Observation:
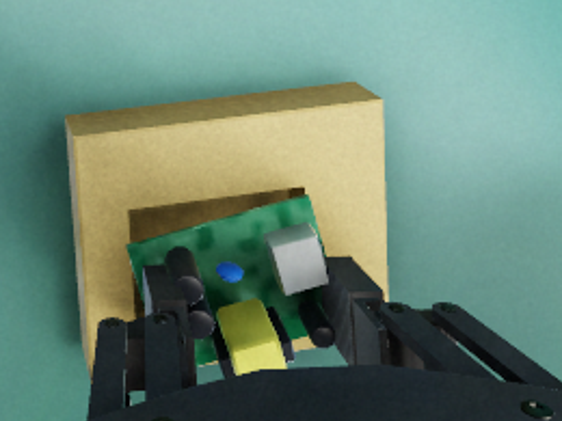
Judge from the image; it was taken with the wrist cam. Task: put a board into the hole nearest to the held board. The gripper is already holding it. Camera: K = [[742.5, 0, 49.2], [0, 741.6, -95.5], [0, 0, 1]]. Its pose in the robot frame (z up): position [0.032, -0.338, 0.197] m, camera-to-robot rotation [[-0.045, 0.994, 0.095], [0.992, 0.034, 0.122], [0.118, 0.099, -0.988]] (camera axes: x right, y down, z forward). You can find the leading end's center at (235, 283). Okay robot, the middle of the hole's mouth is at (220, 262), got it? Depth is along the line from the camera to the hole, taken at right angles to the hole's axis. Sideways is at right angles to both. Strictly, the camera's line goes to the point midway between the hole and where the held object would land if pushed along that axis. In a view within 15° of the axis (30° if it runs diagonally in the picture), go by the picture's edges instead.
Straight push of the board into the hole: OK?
No. Tilt the board's tail end 6 degrees to the right and 5 degrees further from the camera, pivoting on its leading end. Twist it 12 degrees clockwise, as seen from its tail end. Then guide it straight in.

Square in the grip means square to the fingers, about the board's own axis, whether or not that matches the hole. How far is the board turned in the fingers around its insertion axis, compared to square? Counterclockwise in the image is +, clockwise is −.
13°

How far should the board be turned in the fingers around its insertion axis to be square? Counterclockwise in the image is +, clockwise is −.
-13°

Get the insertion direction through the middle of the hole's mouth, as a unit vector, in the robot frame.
[0.00, 0.00, -1.00]

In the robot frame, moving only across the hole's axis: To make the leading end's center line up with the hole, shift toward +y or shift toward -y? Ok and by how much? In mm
0 mm

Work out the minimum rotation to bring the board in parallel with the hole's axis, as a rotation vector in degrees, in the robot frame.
[-7, 1, 0]

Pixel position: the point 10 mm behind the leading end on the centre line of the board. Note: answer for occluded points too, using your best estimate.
(245, 307)

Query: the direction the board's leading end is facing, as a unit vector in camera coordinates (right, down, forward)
[0.01, -0.08, 1.00]

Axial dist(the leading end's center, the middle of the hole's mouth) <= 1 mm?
No

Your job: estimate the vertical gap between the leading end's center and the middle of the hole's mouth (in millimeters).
9

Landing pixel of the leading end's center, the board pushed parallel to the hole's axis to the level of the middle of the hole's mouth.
(222, 262)
